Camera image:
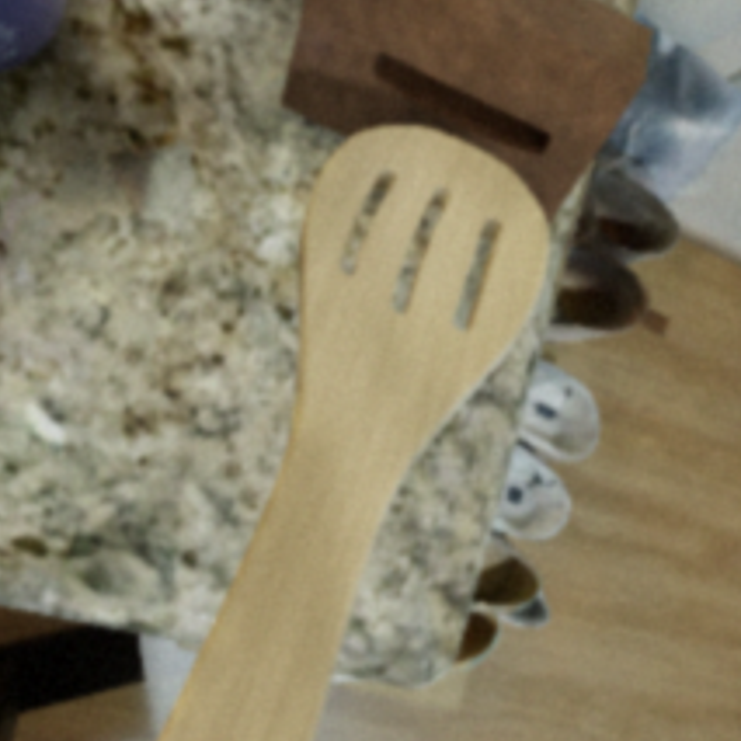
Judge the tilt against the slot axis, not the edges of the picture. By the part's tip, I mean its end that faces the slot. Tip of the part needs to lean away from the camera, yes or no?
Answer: No
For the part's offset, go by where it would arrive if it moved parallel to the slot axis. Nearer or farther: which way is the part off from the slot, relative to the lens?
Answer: Nearer
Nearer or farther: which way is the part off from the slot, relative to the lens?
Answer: Nearer
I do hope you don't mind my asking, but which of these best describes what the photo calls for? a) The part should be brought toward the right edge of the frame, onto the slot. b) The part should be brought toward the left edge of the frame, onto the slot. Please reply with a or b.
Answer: b
